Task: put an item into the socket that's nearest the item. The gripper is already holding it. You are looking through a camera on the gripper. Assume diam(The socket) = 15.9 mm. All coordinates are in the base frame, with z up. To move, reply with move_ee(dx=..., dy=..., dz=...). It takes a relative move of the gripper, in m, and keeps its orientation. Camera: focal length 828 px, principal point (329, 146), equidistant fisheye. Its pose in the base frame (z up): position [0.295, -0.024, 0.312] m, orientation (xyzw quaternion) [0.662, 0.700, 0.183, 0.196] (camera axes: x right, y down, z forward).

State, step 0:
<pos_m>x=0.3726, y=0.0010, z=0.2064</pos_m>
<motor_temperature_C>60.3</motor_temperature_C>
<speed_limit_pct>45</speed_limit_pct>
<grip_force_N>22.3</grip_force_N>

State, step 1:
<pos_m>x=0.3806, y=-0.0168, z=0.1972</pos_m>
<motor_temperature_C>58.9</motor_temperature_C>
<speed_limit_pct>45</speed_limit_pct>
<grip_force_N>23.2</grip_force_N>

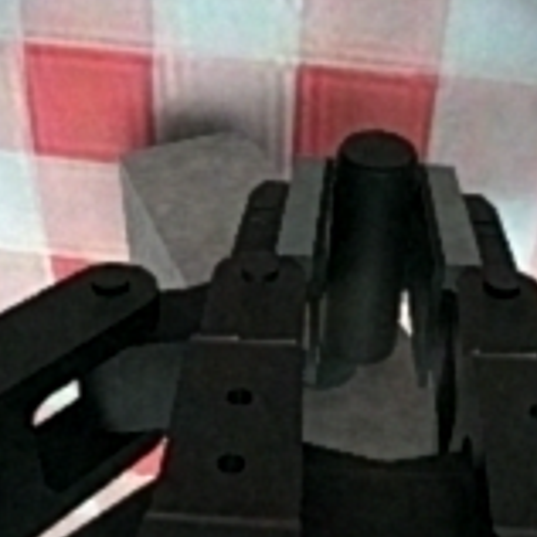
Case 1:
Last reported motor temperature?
58.9 C
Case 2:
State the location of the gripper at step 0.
x=0.3726, y=0.0010, z=0.2064
